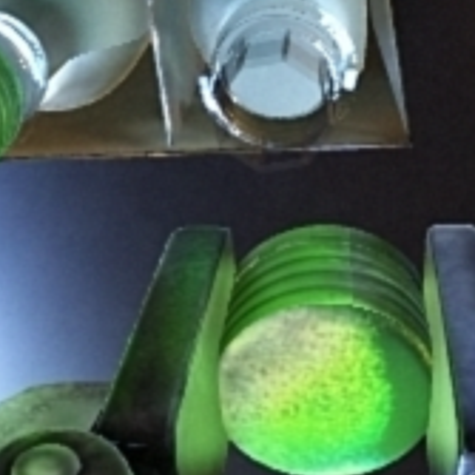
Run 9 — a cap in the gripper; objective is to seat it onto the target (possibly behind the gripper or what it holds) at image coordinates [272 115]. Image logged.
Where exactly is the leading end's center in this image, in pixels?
(325, 313)
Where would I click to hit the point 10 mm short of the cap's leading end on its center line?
(325, 360)
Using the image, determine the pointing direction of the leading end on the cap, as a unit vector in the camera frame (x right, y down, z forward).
[0.00, -0.38, 0.93]
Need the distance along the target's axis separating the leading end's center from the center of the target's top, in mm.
35.1
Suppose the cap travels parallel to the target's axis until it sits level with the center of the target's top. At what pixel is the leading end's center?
(322, 189)
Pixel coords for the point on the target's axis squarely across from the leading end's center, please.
(259, 223)
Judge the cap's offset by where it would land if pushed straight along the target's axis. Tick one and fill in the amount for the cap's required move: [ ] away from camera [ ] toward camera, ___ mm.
Toward camera, 12.7 mm
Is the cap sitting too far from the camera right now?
Yes
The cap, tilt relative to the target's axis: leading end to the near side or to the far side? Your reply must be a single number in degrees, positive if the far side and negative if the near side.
+2
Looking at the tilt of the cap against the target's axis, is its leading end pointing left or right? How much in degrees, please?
1° right
